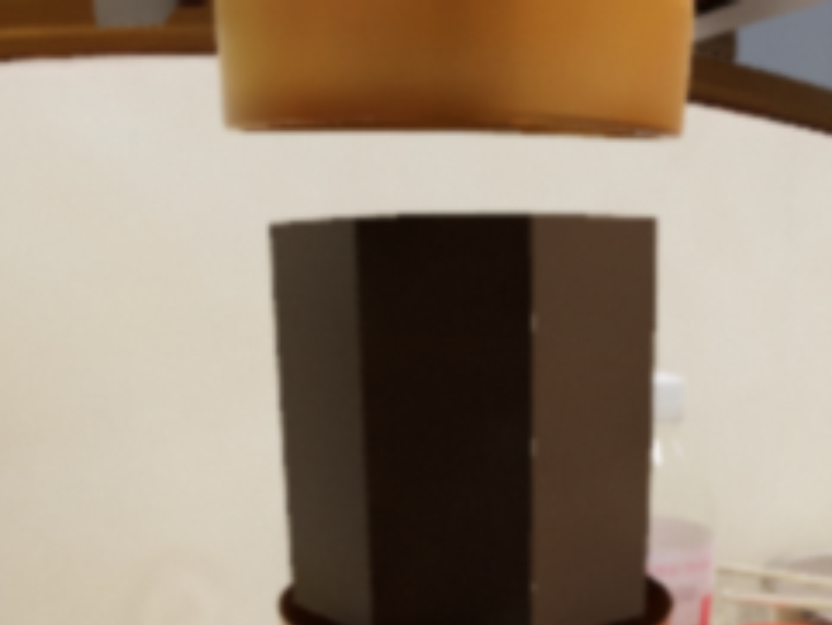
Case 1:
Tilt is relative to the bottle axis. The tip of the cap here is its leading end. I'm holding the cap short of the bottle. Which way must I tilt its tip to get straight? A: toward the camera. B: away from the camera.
A
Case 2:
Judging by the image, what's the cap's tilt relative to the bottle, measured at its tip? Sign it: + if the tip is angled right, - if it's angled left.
-2.3°
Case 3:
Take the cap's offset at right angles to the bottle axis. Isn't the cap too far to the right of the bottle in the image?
No
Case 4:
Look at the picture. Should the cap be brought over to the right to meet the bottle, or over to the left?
right
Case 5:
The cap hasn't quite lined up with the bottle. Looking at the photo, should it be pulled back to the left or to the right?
It should be pulled back to the right.
